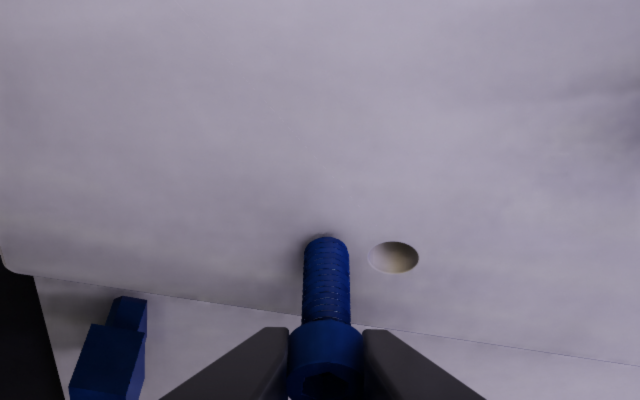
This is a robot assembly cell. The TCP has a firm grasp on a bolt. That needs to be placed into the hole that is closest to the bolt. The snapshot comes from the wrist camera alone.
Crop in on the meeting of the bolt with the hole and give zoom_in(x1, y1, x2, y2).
zoom_in(170, 70, 500, 400)
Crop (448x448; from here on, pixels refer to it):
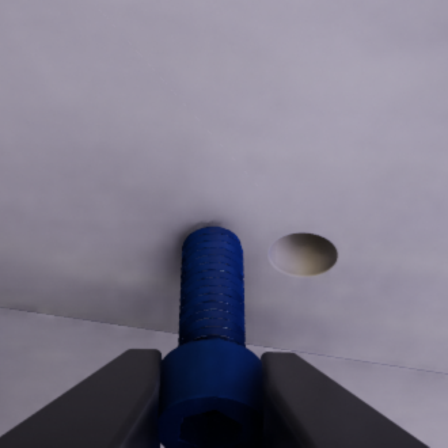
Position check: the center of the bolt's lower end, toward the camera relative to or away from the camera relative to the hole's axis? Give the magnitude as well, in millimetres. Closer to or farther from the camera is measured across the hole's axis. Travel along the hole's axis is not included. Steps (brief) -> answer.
Leading end at (212, 248), hole at (303, 255)
Gap along the axis ≈ 1.9 mm
Pushed straight in, it lands at (213, 237)
Its miss has a component of 12.9 px toward the camera
Scale that way ≈ 4.8 px/mm
Offset = 12.9 / 4.8 = 2.7 mm
Answer: Toward, 2.7 mm
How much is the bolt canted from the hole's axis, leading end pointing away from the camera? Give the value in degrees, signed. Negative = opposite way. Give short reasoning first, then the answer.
If it were straight, the bolt would be seen about 50° from end-on
It's seen about 45° from end-on
Its tail end leans 50 - 45 = 5° toward the camera, so its leading end points away from the camera
Answer: +5
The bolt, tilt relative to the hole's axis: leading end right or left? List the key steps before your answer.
Leading end at (212, 248)
20 mm back along its center line: (211, 370)
If it were straight, that would be at (199, 378)
The difference has a component of 12.0 px right
At about 8.52 px/mm, that's 12.0 / 8.52 = 1.4 mm
Its tail end leans asin(1.4 / 20) = 4° that way, so its leading end points left
Answer: Left
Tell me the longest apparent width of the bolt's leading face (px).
62 px
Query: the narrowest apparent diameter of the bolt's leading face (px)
43 px
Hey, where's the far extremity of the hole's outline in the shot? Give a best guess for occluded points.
(300, 276)
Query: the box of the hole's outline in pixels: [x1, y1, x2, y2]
[269, 233, 336, 276]
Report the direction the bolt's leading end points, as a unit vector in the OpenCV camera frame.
[0.01, -0.65, 0.76]
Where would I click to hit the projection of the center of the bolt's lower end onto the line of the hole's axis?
(302, 267)
